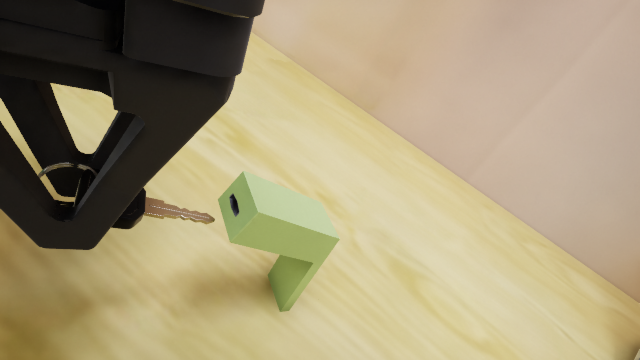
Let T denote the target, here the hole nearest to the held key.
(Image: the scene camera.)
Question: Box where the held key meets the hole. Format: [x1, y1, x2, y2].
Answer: [130, 140, 260, 270]
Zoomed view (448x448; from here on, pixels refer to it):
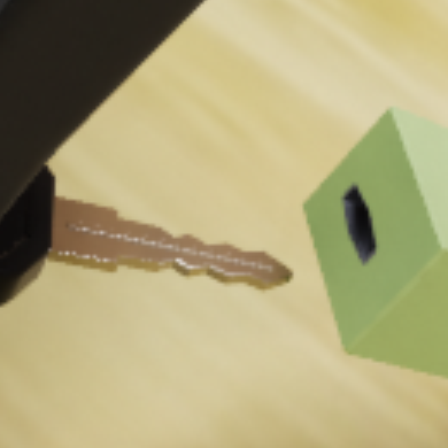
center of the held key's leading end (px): (290, 276)
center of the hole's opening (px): (359, 223)
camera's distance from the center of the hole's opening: 14.7 cm
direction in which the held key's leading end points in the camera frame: [0.81, 0.25, 0.54]
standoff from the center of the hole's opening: 2.7 mm
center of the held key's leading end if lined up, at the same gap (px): (338, 216)
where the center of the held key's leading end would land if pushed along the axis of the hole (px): (312, 282)
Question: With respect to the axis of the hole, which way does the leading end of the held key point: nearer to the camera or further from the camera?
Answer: nearer
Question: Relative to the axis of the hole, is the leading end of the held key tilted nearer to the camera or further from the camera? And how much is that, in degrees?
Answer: nearer, 13°
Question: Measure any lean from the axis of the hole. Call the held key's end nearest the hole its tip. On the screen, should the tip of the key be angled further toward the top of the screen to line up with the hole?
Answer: No
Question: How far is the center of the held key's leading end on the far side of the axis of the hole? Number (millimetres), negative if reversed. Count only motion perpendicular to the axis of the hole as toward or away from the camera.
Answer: 4.8
